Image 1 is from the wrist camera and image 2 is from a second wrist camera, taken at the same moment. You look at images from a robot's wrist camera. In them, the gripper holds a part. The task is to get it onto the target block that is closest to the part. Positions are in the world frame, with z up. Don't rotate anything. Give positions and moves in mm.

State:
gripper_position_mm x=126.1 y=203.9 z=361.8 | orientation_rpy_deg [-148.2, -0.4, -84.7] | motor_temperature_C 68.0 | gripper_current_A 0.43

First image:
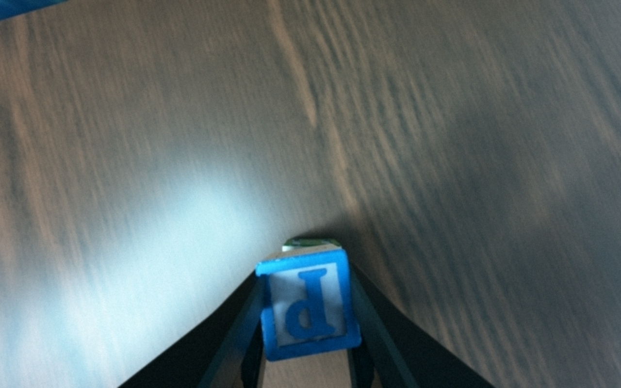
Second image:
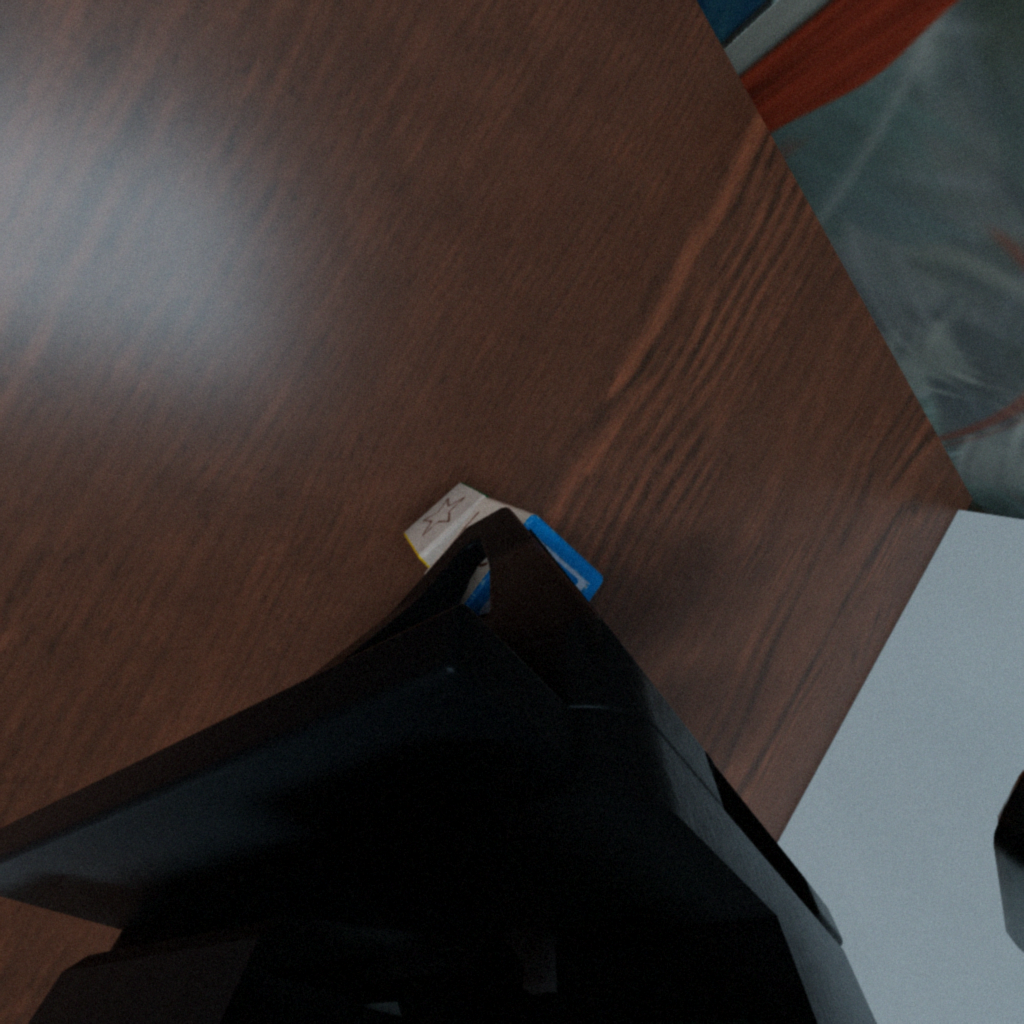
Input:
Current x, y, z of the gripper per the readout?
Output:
x=126.1 y=203.9 z=361.8
